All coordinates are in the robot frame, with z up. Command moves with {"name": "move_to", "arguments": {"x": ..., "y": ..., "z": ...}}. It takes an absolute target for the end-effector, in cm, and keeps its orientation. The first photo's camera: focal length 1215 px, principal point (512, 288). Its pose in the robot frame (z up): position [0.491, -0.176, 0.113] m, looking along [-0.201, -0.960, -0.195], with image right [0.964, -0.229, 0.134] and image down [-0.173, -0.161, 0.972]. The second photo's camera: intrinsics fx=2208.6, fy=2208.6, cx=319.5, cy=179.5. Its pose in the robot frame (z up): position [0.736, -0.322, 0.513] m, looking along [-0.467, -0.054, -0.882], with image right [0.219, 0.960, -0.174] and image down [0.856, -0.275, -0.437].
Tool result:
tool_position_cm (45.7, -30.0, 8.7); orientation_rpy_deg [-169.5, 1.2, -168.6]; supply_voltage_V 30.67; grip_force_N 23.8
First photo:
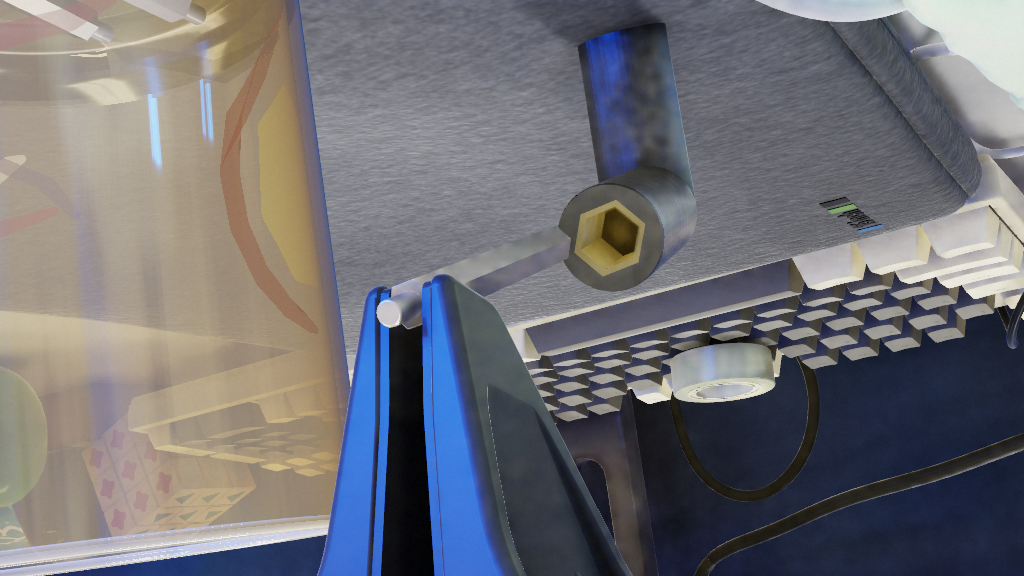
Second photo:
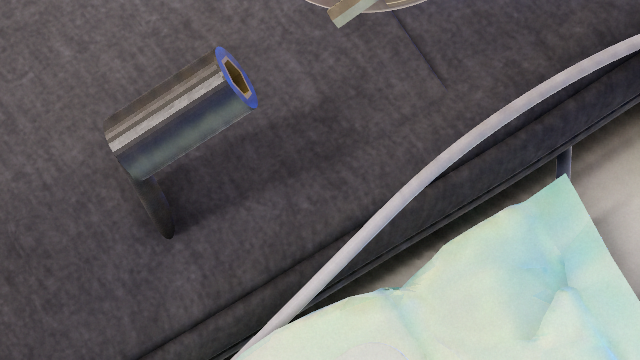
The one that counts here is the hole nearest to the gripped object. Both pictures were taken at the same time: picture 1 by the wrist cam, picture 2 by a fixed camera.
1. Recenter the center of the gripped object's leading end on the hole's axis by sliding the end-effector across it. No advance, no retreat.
{"name": "move_to", "arguments": {"x": 45.8, "y": -30.1, "z": 9.0}}
